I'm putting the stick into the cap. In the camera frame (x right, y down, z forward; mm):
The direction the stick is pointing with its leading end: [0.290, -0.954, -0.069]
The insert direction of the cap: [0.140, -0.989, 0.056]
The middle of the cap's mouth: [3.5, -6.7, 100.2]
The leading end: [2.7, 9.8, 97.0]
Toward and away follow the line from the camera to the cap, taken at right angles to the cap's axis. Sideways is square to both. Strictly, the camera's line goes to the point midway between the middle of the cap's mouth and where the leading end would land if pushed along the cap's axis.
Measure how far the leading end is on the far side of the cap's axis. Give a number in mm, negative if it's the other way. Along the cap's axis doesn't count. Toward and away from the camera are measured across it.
-2
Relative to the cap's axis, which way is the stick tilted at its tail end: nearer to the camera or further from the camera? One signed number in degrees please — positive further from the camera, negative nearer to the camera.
7
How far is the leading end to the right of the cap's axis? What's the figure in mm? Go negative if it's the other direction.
2
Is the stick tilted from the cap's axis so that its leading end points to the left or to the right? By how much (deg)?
9° right
